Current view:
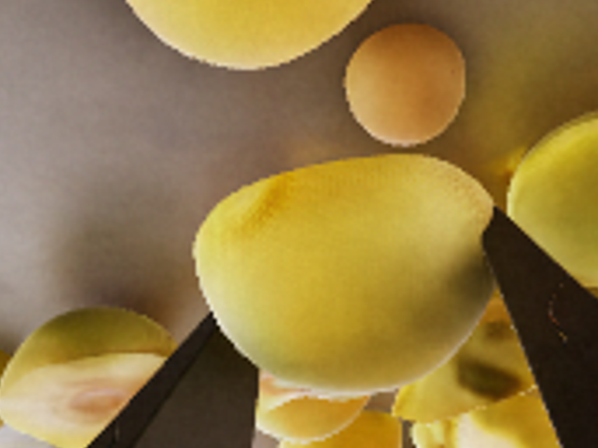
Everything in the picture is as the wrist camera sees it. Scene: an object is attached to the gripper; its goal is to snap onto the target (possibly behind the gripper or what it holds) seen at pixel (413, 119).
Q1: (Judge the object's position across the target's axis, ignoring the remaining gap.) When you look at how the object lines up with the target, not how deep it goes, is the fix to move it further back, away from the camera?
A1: No

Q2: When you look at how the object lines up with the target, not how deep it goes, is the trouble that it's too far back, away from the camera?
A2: Yes

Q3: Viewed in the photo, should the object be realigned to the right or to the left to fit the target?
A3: Right

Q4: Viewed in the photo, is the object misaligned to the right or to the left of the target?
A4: Left
